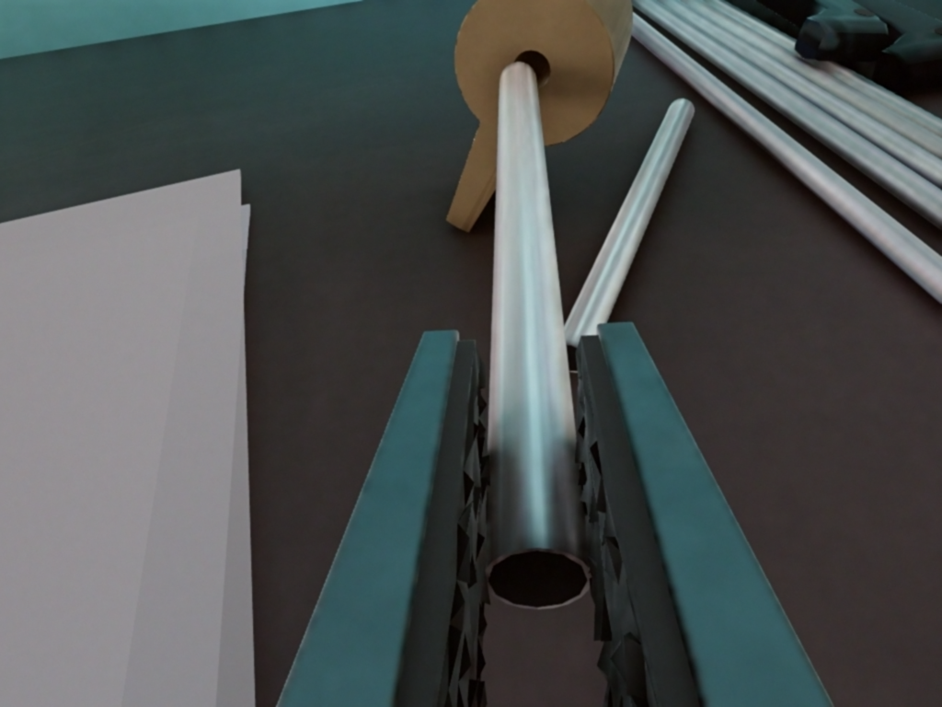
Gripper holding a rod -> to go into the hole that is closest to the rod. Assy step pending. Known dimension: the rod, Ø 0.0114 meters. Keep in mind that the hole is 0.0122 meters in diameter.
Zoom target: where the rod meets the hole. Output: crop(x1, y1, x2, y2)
crop(420, 30, 570, 180)
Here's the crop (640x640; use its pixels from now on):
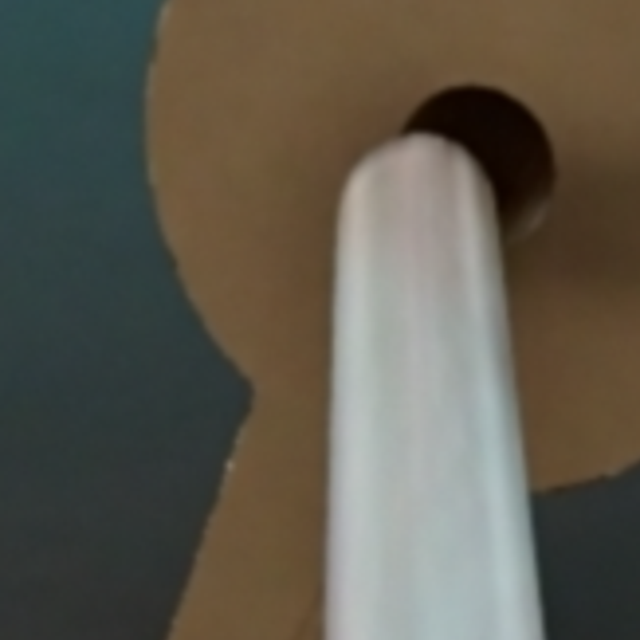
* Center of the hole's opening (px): [474, 170]
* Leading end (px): [416, 216]
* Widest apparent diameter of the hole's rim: 169 px
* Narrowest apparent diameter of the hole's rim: 157 px
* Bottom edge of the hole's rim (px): [469, 252]
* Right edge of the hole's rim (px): [555, 180]
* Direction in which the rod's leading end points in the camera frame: [0.04, -0.63, 0.78]
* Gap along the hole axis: 7.2 mm
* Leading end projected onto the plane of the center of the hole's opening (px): [440, 178]

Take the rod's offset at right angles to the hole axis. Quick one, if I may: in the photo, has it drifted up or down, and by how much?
Down, 0.9 mm

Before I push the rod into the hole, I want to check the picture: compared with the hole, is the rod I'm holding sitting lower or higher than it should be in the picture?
lower

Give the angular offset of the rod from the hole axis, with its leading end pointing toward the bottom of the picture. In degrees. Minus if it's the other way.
6

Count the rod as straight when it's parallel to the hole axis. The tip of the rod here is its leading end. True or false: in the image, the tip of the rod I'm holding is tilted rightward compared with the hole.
False
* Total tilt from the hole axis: 16°
